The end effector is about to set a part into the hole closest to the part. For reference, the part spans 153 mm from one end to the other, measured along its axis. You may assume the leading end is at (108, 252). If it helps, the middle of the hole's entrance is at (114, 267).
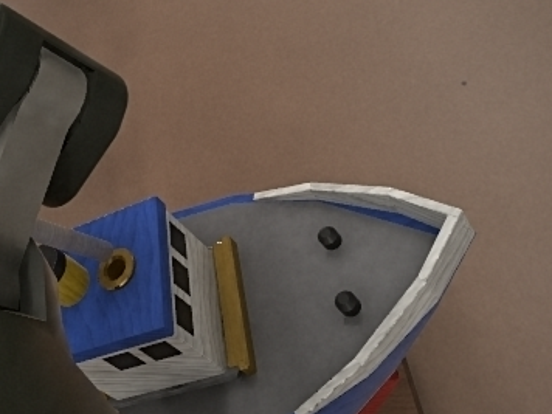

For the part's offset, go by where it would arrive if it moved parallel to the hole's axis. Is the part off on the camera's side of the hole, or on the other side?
the other side

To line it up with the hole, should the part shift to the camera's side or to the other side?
the camera's side

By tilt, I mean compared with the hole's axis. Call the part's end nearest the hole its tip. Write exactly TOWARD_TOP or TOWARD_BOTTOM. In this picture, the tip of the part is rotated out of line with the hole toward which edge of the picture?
TOWARD_TOP

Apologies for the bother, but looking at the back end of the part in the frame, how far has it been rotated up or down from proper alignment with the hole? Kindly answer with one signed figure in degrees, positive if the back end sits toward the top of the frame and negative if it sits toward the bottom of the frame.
-14°

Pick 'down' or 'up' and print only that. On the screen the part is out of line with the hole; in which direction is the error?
up

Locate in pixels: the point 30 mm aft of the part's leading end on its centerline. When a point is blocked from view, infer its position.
(53, 235)

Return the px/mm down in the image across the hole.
2.7

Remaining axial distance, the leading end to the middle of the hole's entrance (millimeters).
3 mm

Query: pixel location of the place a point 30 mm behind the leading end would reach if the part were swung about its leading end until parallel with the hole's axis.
(61, 216)

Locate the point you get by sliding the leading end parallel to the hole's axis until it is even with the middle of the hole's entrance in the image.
(113, 256)
